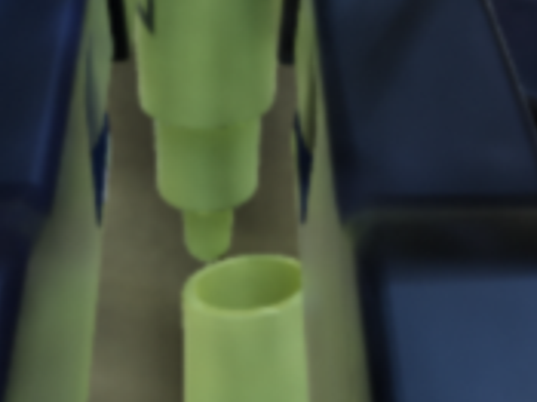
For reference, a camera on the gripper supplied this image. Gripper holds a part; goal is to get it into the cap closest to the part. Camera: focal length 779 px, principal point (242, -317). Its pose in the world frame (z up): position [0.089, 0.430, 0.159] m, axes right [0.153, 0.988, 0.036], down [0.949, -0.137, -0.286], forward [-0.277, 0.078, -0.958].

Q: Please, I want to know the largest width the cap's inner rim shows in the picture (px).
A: 111
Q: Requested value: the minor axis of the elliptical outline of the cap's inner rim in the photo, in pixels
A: 50
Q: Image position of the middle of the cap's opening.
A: (249, 282)
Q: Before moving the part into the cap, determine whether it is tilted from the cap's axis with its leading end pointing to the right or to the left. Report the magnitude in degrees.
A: 4 degrees left
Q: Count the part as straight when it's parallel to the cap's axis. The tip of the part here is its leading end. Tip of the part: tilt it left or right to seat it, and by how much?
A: Right by 4°
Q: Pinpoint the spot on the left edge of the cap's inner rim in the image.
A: (194, 289)
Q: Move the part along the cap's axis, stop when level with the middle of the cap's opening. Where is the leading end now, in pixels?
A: (209, 286)
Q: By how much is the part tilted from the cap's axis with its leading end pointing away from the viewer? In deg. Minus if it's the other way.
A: 13
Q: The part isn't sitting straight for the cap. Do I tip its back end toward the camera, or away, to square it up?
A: Away
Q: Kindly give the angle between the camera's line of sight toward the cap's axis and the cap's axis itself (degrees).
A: 69
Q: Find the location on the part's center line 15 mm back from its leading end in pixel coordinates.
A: (207, 132)
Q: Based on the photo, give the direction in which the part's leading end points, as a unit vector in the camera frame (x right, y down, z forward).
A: [0.01, 1.00, -0.07]
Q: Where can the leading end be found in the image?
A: (207, 262)
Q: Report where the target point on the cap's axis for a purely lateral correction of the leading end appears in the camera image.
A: (247, 258)
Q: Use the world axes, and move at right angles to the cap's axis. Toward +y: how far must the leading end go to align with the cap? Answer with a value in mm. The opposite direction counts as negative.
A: 4.8
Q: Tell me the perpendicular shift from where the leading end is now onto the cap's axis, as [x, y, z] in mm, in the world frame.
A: [0.3, 4.8, 0.1]
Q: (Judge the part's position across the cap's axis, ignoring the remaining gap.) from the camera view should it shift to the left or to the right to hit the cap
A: to the right
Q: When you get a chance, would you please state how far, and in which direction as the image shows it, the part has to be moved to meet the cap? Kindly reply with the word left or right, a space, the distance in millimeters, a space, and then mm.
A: right 4.8 mm
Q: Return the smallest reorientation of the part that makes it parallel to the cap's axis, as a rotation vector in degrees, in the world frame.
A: [-1, -13, 4]
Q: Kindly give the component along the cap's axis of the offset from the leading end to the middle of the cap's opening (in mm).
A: 2.5
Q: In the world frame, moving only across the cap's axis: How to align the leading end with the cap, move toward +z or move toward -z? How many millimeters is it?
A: 0.1 mm +z
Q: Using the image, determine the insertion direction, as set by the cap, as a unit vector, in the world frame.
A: [1.00, -0.07, 0.00]
